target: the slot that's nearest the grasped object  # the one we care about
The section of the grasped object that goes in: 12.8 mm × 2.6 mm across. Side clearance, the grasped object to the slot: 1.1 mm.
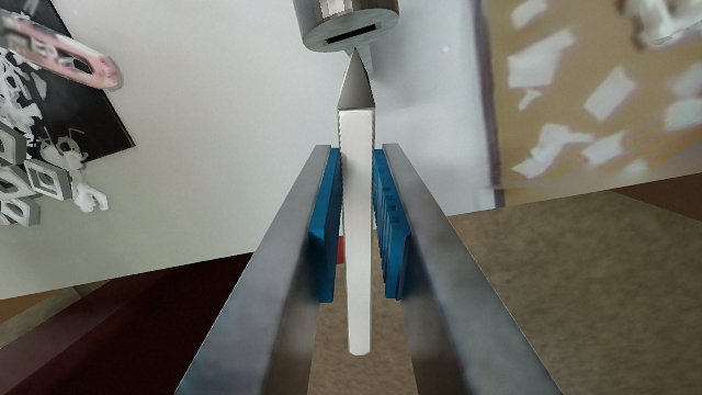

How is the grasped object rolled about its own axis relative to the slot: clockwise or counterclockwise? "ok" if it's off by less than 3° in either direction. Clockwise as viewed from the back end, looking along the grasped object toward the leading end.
clockwise

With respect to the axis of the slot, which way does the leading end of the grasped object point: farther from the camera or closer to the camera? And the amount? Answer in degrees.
closer, 3°

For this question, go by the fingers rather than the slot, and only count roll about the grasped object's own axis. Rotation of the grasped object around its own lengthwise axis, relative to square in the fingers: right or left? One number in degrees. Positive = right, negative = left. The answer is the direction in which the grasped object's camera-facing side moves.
1

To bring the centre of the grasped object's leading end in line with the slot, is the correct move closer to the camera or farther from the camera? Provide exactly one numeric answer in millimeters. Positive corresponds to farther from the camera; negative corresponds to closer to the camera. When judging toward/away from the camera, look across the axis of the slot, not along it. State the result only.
0.1

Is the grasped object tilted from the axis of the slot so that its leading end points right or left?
right

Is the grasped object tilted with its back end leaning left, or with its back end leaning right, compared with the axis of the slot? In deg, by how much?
left, 11°
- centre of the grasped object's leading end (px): x=355, y=46
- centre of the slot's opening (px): x=350, y=34
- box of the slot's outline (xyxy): [324, 23, 376, 44]
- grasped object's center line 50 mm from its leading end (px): x=357, y=198
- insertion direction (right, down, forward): [-0.21, -0.92, -0.33]
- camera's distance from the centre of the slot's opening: 8.0 cm
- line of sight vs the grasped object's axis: 79°
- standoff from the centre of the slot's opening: 3.2 mm
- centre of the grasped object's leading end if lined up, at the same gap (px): x=352, y=46
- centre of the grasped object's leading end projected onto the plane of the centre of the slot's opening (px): x=353, y=33
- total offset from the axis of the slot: 0.8 mm
